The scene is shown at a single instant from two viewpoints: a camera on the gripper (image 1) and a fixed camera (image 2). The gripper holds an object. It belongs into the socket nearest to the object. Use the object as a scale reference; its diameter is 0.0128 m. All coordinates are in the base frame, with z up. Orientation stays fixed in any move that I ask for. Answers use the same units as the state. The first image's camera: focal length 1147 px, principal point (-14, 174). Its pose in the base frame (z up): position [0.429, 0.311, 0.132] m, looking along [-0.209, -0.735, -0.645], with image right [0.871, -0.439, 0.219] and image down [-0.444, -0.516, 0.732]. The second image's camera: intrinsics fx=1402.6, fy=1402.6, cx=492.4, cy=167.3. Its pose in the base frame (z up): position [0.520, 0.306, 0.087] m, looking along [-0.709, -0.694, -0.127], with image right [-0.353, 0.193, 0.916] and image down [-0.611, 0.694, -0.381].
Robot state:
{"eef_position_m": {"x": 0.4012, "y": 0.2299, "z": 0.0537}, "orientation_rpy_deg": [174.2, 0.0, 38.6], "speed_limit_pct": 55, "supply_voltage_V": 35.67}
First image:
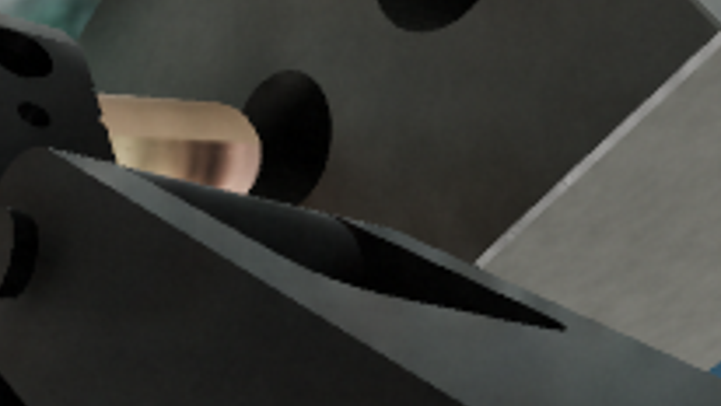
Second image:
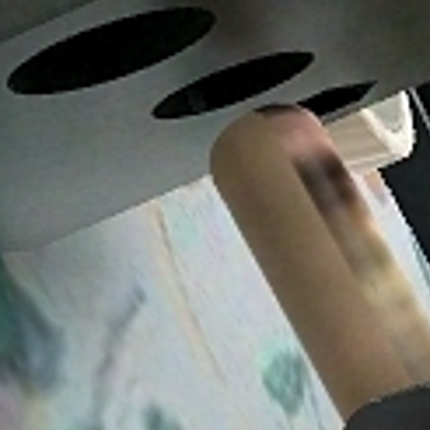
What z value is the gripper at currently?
0.0537 m
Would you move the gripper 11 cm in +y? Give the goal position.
{"x": 0.4012, "y": 0.3399, "z": 0.0537}
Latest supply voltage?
35.67 V
